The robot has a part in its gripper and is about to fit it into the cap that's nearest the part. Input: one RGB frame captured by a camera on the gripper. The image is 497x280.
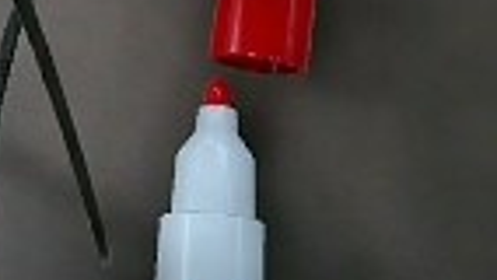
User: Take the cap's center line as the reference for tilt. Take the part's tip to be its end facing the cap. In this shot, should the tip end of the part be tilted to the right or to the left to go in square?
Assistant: It should be tilted to the right.
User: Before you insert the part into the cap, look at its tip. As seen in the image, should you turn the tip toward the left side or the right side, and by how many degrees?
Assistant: The right side, 5 degrees
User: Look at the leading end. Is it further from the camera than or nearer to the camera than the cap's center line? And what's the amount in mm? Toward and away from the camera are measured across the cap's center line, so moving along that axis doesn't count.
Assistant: Unclear from this view: somewhere between 2.0 mm nearer and 14.0 mm further. I'd look again from closer, or from another side.
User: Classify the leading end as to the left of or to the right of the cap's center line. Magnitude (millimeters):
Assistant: 6.2 mm left
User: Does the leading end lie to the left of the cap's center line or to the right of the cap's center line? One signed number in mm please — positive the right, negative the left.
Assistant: -6.2
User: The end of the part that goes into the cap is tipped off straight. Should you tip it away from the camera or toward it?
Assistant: toward
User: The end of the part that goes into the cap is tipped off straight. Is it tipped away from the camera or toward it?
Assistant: away
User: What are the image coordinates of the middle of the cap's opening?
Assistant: (257,65)
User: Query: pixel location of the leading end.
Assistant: (219,77)
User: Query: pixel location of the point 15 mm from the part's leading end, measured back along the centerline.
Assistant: (214,163)
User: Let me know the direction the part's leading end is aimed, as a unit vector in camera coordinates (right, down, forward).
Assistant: [0.07, -0.91, 0.42]
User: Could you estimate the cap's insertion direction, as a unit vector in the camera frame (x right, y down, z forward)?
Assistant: [0.15, -0.96, 0.23]
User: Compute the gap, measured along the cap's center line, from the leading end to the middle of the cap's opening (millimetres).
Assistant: 2.5
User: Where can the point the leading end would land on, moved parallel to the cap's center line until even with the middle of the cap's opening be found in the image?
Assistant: (220,63)
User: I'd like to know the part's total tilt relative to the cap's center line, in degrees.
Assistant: 12
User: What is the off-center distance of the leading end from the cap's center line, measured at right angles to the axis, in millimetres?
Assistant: 7.1
